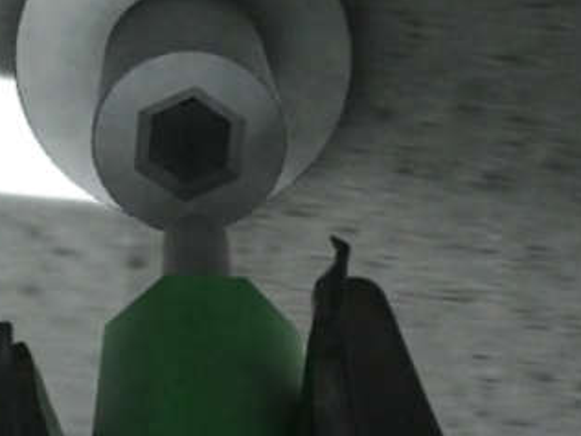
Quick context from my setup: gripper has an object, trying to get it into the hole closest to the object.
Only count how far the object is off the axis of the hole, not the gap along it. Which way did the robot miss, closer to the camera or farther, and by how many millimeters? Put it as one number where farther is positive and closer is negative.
+5 mm
